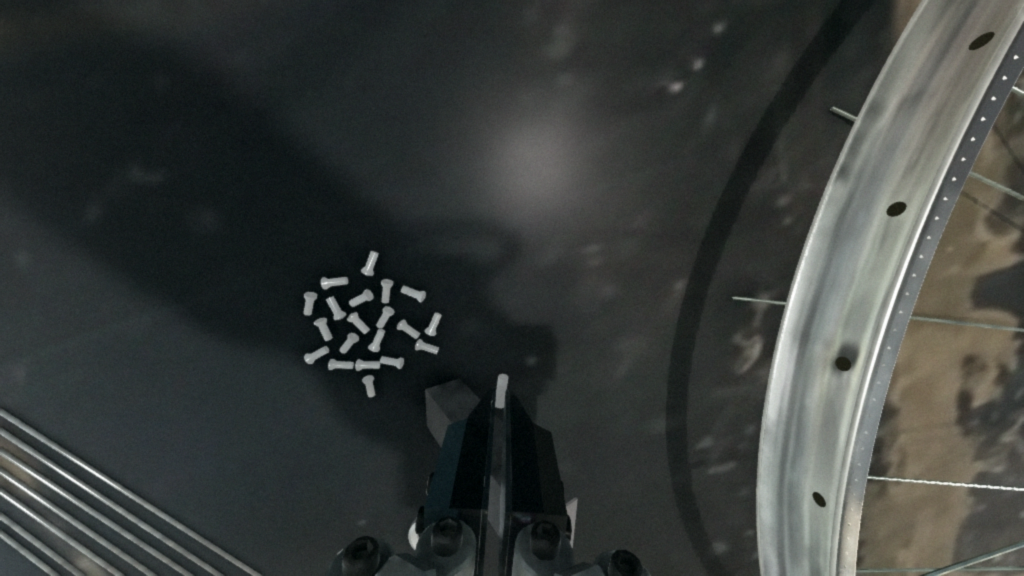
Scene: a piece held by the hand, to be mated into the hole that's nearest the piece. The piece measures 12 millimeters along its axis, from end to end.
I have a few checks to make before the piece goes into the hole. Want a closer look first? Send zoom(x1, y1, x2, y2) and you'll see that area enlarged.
zoom(430, 360, 610, 540)
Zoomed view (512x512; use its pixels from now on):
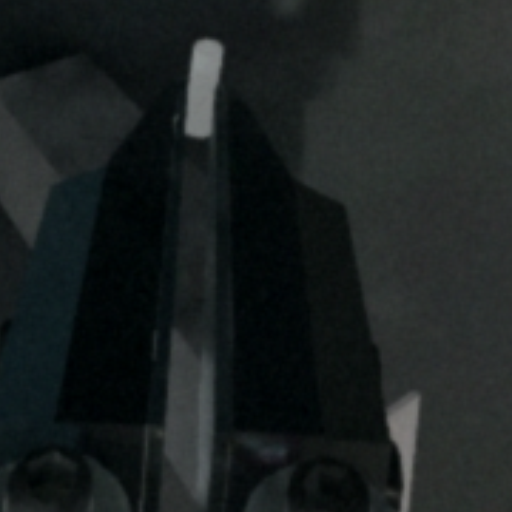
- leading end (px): (197, 127)
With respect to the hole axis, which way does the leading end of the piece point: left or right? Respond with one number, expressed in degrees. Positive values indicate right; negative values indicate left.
-6
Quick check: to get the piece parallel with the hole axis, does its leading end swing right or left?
right
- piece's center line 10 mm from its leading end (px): (206, 63)
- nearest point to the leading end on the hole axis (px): (215, 119)
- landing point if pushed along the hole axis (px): (193, 287)
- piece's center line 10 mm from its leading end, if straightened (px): (198, 60)
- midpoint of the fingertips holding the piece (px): (200, 93)
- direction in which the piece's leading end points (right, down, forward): [-0.13, 0.94, 0.32]
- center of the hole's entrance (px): (211, 277)
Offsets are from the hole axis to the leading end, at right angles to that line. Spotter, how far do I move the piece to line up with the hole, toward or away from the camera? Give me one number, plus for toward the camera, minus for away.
-1.9 mm
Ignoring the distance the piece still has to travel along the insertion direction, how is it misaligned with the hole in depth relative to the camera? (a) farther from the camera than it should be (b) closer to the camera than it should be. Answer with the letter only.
b
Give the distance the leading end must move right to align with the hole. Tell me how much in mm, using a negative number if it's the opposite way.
2.4
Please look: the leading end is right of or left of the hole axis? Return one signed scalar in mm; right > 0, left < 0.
-2.4
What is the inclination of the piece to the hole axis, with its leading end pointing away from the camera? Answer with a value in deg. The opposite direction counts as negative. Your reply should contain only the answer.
3
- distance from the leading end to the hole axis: 3.1 mm
